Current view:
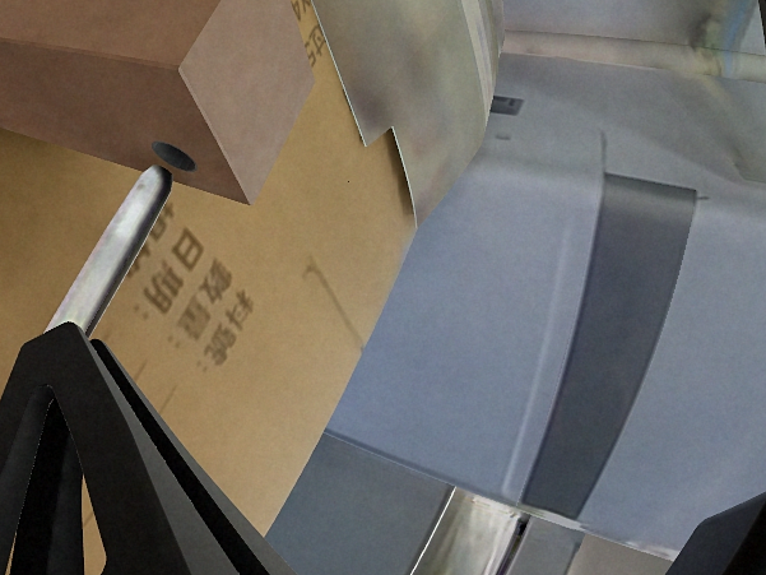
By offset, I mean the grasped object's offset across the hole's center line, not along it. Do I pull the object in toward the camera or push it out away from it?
Pull it in toward the camera, 7.4 mm.
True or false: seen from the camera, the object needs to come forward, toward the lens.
True
